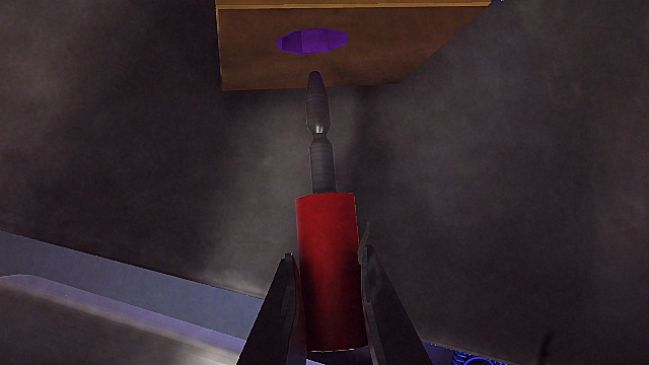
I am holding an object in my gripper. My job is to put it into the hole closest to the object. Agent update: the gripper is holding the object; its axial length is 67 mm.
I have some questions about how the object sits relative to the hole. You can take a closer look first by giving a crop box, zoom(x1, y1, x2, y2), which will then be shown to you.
zoom(140, 10, 460, 330)
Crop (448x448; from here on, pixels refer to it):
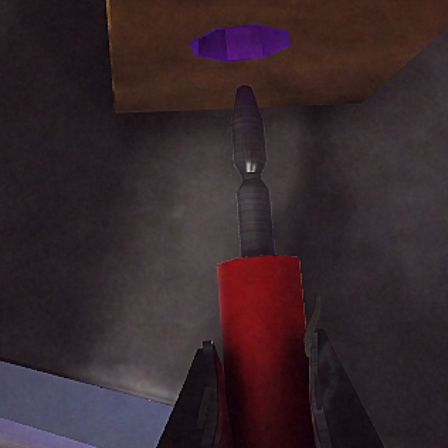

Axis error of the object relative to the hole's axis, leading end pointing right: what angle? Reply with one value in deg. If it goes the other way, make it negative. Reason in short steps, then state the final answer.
Leading end at (244, 87)
50 mm back along its center line: (267, 367)
If it were straight, that would be at (268, 365)
The difference has a component of 0.8 px left
At about 5.81 px/mm, that's 0.8 / 5.81 = 0.1 mm
Its tail end leans asin(0.1 / 50) = 0° that way
Answer: 0

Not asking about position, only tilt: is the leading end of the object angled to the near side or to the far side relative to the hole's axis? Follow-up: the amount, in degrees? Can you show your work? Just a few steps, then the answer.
If it were straight, the object would be seen about 74° from end-on
It's seen about 67° from end-on
Its tail end leans 74 - 67 = 7° to the near side, so its leading end points to the far side
Answer: 7° to the far side

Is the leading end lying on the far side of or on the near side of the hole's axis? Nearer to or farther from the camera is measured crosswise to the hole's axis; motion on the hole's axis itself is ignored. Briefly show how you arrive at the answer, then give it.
Leading end at (244, 87), hole at (240, 44)
Gap along the axis ≈ 5.3 mm
Pushed straight in, it lands at (241, 59)
Its miss has a component of 15.1 px to the far side
Scale that way ≈ 1.9 px/mm
Offset = 15.1 / 1.9 = 7.9 mm
Answer: Far side
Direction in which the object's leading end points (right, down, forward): [-0.08, -0.98, 0.20]
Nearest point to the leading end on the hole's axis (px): (243, 74)
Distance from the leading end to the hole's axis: 7.9 mm
